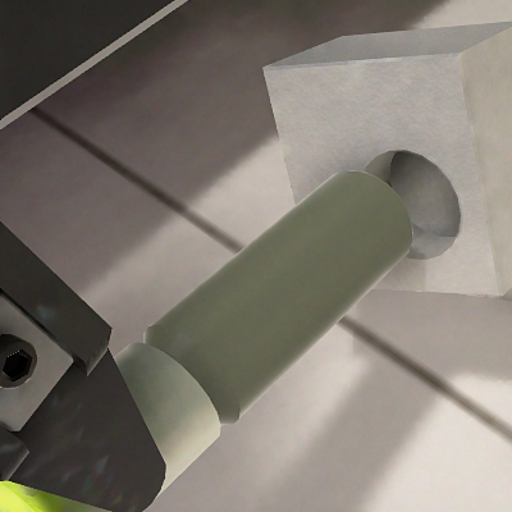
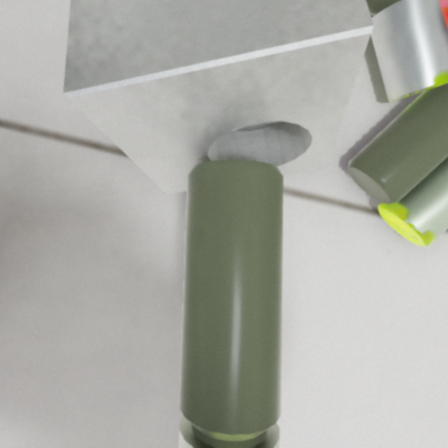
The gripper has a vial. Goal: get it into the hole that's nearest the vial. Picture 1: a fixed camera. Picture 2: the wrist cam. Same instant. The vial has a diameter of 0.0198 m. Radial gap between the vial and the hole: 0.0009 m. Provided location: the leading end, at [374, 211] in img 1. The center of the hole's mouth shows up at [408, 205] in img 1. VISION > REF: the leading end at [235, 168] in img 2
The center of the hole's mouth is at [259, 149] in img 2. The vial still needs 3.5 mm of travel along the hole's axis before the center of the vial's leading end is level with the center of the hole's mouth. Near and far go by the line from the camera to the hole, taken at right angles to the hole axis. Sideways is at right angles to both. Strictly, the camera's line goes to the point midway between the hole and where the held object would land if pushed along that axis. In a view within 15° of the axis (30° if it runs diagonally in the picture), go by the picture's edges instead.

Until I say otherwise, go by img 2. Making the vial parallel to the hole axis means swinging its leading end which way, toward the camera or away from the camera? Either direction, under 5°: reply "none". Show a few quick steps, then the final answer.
If it were straight, the vial would be seen about 66° from end-on
It's seen about 79° from end-on
Its rear end leans 79 - 66 = 13° away from the camera, so its leading end points toward the camera
Final answer: away
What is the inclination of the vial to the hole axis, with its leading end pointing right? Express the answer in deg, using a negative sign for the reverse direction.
8
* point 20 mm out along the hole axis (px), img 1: [348, 248]
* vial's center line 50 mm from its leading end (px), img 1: [175, 389]
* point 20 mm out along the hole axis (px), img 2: [272, 243]
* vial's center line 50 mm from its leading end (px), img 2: [229, 420]
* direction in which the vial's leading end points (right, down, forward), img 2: [0.03, -1.00, 0.09]
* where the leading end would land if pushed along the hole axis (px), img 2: [233, 153]
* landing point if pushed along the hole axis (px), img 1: [384, 204]
